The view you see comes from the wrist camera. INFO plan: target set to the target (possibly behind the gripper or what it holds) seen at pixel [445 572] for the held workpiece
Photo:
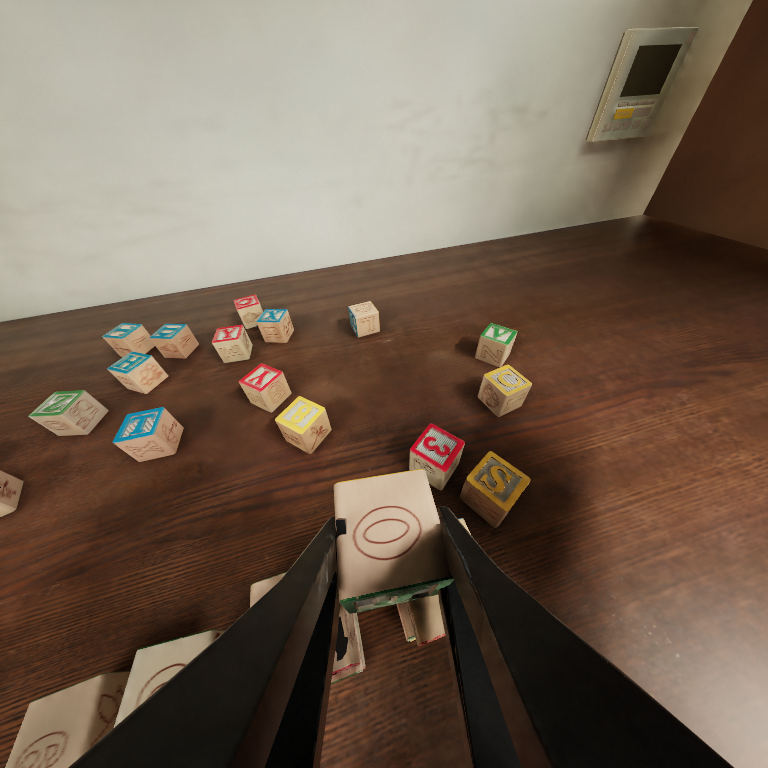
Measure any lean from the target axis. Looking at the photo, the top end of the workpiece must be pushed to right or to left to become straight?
left
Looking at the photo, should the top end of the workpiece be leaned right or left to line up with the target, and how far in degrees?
Left, 3°
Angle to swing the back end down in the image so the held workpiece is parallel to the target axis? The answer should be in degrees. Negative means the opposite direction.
0
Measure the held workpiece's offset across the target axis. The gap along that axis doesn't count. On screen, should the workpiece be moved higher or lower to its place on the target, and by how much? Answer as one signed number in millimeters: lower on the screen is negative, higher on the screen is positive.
-5.8 mm
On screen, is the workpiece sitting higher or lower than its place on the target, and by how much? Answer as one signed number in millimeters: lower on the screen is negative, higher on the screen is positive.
+5.8 mm
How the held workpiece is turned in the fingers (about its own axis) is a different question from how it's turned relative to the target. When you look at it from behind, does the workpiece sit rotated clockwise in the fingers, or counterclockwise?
counterclockwise
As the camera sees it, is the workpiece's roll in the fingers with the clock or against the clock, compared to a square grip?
against the clock
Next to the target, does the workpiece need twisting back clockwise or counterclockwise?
counterclockwise
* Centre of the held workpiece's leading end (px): [387, 551]
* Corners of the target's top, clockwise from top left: [392, 540], [463, 516], [507, 610], [422, 645]
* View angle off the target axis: 13°
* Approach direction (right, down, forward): [0.05, 0.70, 0.71]
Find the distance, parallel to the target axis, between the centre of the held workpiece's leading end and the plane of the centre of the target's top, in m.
Unclear when looking along the axis: about 0.0010 to 0.0140 m. A look from the side would settle it.
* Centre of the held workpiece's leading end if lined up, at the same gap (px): [446, 570]
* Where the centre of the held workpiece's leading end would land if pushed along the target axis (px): [387, 553]
